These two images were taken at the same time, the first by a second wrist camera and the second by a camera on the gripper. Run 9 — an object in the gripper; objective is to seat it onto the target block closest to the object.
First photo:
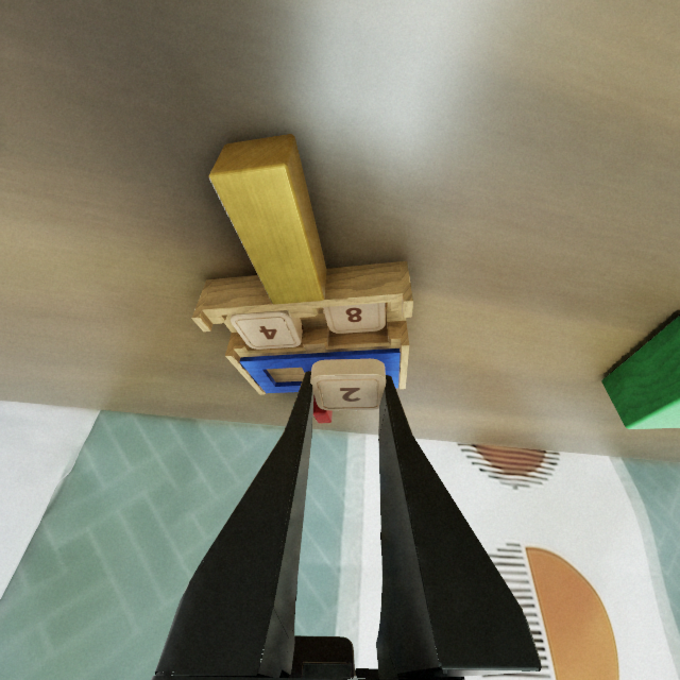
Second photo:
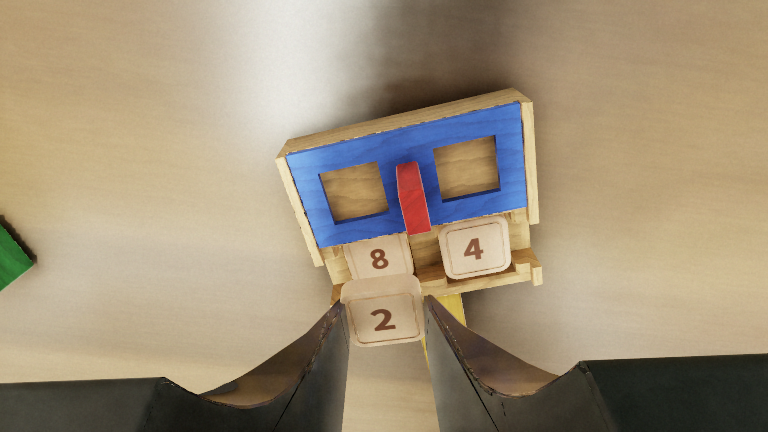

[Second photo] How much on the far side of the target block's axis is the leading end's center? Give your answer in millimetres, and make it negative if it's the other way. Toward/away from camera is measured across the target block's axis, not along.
-1.9

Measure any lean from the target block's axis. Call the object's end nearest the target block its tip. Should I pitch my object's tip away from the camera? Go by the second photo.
Yes.

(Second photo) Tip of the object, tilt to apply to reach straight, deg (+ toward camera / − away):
-5°

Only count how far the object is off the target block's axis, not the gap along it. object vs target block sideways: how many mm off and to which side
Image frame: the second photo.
2.3 mm, right

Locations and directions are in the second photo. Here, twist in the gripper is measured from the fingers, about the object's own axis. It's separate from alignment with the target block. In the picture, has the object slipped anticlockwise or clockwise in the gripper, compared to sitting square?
anticlockwise

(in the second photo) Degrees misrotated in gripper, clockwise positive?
-7°
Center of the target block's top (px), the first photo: (354, 315)
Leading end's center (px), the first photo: (349, 378)
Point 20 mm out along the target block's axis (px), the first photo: (355, 352)
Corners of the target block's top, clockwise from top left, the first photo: (318, 297), (385, 291), (386, 331), (330, 334)
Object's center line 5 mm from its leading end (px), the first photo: (349, 389)
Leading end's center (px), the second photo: (384, 303)
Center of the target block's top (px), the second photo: (378, 258)
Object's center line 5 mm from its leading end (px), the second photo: (384, 314)
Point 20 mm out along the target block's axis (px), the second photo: (378, 287)
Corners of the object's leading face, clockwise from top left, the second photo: (338, 280), (417, 270), (426, 324), (354, 333)
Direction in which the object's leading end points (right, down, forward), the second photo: [-0.02, -0.56, 0.83]
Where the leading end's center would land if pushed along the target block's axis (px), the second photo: (383, 255)
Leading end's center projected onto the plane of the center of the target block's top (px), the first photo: (349, 317)

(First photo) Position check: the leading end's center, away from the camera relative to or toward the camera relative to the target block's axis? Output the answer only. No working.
Away

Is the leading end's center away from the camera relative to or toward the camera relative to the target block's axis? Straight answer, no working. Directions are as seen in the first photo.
Away
